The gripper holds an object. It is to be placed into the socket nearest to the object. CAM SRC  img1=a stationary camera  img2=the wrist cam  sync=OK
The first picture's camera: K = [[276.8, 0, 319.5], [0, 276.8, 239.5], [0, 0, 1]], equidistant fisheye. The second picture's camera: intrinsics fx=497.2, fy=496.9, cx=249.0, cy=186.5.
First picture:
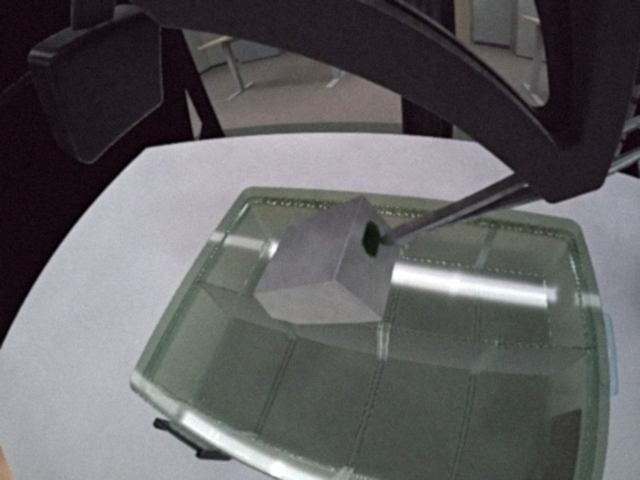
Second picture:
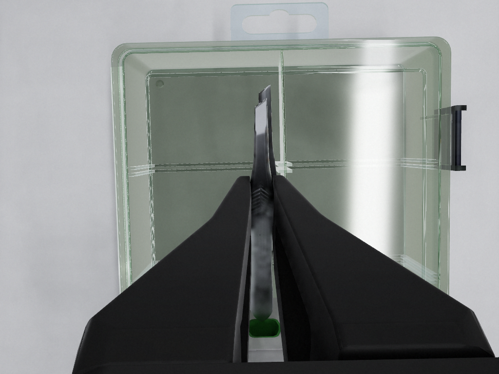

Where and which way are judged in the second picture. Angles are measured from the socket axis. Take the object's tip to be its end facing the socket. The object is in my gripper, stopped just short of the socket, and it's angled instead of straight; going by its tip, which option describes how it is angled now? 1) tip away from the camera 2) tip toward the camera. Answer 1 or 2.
1
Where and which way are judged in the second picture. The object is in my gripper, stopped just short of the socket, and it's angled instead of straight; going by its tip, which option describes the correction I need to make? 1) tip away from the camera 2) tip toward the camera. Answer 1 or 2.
2
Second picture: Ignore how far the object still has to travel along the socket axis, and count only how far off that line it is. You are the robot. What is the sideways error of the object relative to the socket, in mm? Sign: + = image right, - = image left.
-0.8 mm
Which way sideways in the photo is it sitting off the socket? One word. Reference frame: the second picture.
left
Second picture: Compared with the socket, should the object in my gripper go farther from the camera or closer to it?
It should go closer to the camera.
